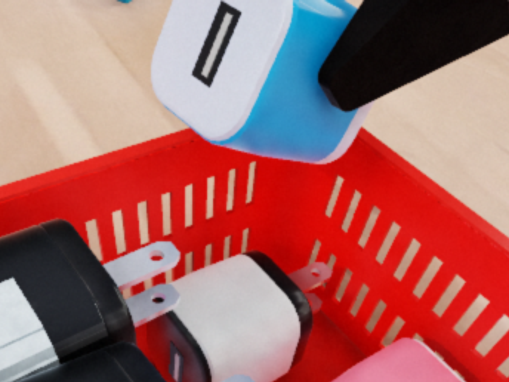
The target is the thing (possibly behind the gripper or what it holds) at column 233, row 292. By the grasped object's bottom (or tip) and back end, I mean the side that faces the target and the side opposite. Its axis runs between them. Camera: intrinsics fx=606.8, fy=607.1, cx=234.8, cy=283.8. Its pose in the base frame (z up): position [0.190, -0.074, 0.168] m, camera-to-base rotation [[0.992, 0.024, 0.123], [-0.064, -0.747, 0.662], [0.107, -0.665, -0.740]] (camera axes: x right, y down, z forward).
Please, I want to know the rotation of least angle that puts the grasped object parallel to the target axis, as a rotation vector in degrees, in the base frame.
[19, -22, 0]
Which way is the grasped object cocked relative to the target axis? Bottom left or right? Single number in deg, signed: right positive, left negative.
-18.1
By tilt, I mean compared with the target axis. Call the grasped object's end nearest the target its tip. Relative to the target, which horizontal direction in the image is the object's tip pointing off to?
Left
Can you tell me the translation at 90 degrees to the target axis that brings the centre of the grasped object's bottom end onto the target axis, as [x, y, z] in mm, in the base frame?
[2.4, -10.8, 0.0]
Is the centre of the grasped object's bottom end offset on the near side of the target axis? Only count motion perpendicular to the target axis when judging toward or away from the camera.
no
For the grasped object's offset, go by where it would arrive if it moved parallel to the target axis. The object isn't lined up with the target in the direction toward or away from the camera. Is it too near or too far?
Too far
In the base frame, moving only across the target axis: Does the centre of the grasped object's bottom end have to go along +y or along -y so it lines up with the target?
-y
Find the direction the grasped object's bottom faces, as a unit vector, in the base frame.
[-0.36, -0.31, -0.88]
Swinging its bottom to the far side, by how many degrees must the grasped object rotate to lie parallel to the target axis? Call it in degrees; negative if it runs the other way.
22.7
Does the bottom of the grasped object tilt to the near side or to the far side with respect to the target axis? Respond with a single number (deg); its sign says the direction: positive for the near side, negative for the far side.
22.7
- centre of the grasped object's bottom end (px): [237, 137]
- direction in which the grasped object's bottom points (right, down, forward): [-0.44, 0.81, 0.40]
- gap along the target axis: 36 mm
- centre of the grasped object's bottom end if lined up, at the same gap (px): [253, 170]
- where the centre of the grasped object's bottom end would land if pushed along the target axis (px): [221, 259]
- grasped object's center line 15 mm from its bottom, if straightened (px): [246, 69]
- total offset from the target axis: 11 mm
